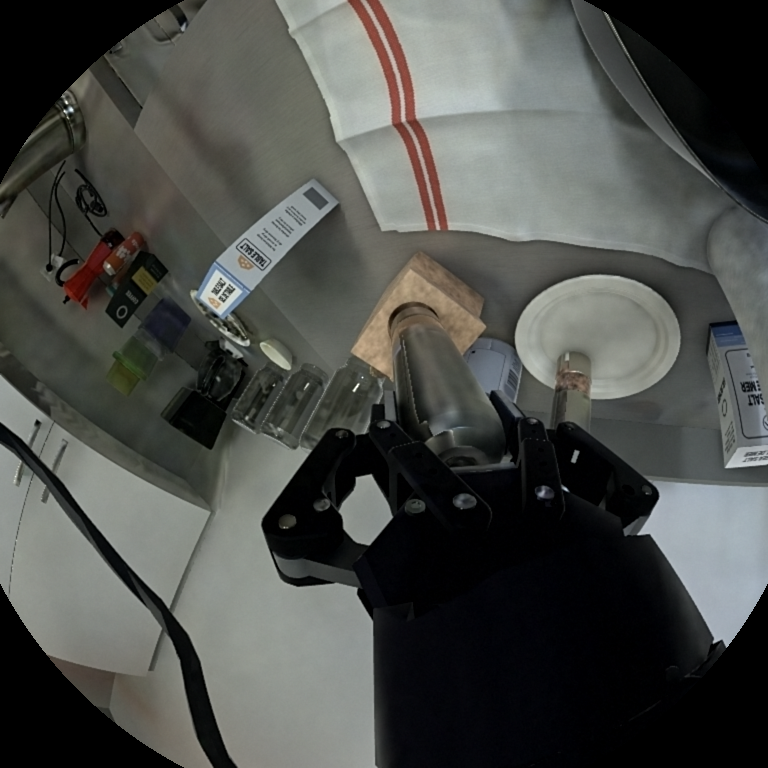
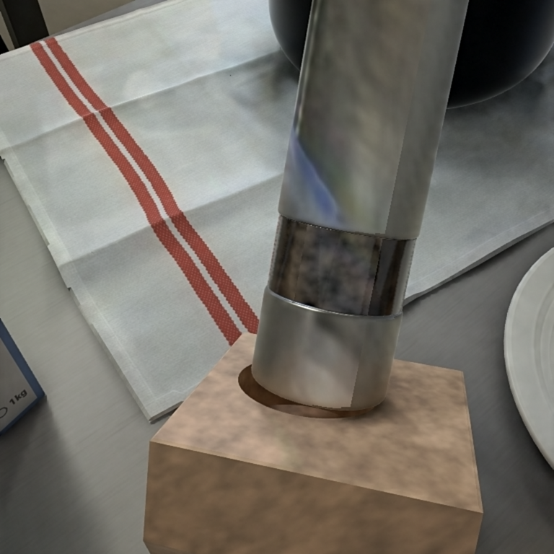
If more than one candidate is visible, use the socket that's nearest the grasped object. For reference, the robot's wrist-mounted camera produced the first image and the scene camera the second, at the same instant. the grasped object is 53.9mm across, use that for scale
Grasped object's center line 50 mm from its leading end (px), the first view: (421, 346)
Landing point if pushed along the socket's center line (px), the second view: (317, 388)
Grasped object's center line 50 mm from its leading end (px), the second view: (340, 260)
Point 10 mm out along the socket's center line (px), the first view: (414, 330)
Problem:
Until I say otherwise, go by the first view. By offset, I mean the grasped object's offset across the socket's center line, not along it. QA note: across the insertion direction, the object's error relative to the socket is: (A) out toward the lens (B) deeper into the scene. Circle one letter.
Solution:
B
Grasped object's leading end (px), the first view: (416, 331)
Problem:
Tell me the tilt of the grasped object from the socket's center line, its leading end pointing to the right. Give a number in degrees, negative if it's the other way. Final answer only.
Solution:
-4.4
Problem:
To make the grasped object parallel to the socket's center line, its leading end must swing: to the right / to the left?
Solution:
Right
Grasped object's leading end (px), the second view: (317, 383)
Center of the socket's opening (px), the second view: (308, 385)
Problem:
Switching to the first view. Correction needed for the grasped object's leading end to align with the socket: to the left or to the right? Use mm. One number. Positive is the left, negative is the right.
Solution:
2
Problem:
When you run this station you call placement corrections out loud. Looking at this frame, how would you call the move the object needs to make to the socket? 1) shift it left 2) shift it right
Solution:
1
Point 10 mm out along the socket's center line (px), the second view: (311, 361)
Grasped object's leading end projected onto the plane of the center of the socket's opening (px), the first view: (415, 330)
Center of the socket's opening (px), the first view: (414, 327)
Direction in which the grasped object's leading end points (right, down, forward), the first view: [0.00, -0.45, 0.89]
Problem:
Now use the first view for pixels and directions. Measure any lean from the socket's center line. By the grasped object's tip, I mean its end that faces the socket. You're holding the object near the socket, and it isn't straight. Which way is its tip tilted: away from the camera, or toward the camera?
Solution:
away
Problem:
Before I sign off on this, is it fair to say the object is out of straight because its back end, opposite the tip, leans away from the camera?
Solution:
No
